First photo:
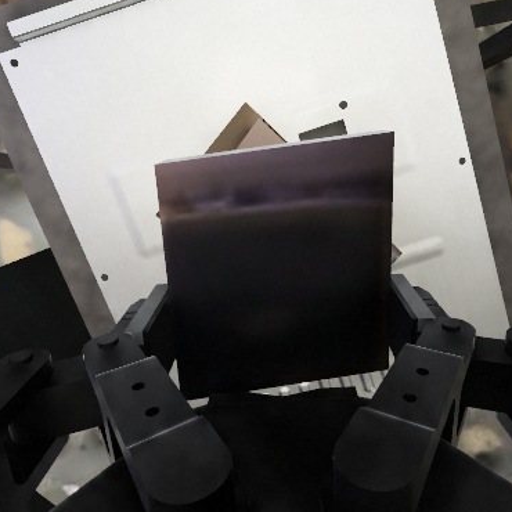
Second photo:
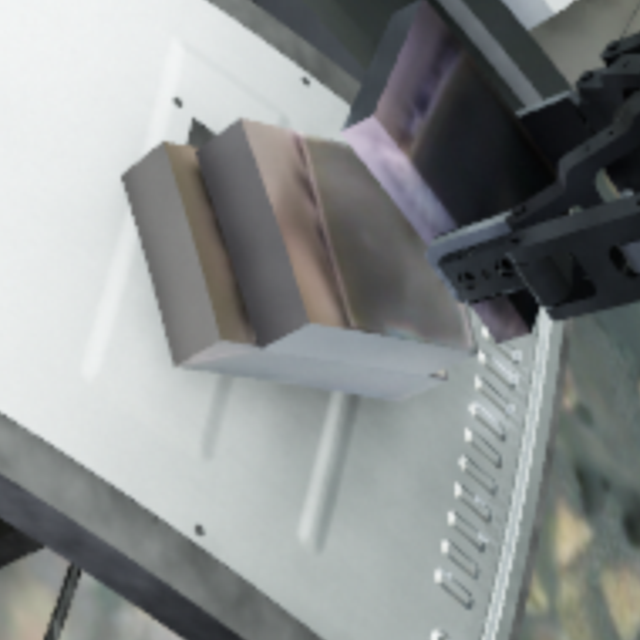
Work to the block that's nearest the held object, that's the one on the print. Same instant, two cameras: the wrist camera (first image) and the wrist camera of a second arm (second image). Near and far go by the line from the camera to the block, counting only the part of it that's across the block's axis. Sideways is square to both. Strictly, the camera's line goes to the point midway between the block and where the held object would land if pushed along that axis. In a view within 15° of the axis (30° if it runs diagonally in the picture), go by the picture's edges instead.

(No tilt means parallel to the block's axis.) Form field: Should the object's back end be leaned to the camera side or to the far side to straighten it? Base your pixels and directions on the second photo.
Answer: The back end should be leaned 2° to the camera side.
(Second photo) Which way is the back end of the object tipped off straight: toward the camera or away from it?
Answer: The back end is tipped away from the camera.
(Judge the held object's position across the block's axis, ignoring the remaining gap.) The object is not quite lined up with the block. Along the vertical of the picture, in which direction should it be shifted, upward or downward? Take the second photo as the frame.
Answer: Downward
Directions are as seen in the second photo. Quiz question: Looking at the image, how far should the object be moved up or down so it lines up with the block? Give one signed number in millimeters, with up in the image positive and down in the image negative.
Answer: -5 mm
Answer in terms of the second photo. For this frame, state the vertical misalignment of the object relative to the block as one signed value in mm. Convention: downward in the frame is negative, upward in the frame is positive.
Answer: +5 mm
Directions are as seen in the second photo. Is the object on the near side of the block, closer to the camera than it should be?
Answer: Yes
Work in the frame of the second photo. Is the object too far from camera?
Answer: No
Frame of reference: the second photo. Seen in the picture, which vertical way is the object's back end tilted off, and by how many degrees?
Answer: Down, 5°
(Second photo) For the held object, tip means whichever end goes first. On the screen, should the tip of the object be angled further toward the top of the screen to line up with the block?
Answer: No
